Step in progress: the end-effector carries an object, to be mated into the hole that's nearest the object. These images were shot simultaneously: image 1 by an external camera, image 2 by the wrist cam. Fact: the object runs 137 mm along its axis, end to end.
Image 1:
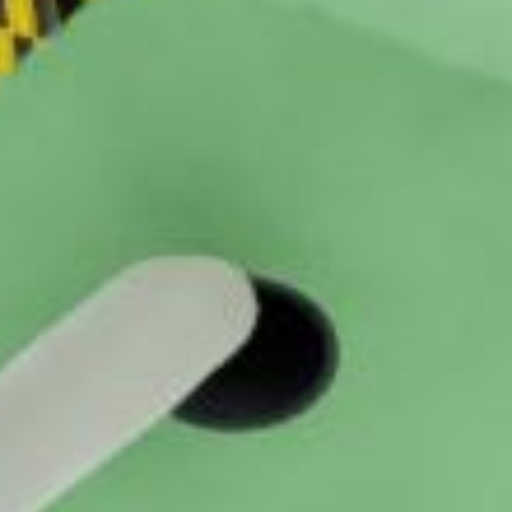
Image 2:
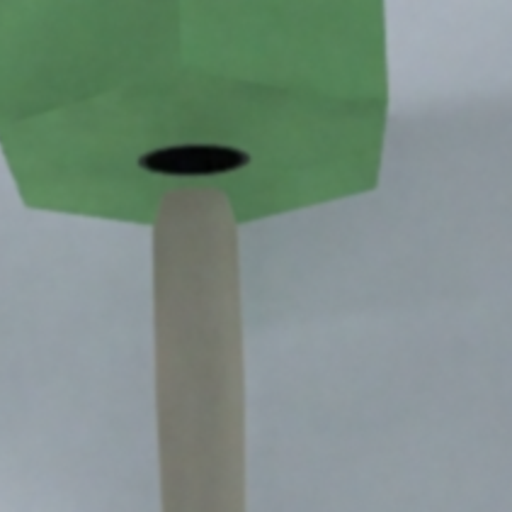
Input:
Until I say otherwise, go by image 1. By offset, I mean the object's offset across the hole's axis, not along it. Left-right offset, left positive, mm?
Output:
1.1 mm
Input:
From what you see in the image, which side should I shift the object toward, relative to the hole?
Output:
The right
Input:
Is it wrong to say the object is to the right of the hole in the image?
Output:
Yes
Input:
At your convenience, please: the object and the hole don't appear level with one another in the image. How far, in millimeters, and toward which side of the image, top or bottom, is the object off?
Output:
Toward the top, 5.6 mm
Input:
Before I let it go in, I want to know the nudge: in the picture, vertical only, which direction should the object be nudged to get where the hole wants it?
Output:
Down
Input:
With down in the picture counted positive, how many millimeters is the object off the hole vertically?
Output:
-5.6 mm
